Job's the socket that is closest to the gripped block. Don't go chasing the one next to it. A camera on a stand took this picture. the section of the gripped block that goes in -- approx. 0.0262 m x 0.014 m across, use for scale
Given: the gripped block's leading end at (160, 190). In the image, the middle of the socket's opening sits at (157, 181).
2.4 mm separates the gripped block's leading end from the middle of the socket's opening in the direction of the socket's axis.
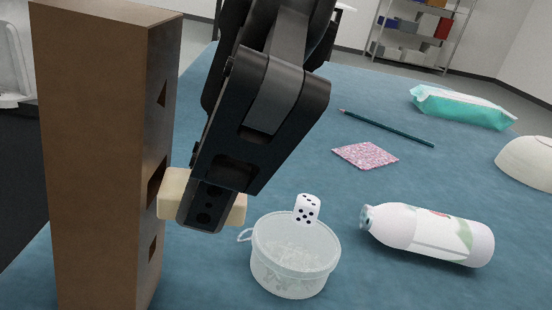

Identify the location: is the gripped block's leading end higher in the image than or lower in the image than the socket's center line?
lower
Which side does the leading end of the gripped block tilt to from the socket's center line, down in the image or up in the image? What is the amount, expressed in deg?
down, 5.2°
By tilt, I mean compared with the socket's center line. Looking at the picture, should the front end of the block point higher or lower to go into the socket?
higher
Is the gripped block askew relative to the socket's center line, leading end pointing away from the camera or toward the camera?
toward
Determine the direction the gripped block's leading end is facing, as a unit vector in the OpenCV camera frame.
[-0.99, -0.11, -0.11]
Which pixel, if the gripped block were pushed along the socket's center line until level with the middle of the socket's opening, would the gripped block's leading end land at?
(155, 190)
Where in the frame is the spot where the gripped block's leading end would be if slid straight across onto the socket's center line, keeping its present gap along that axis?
(161, 181)
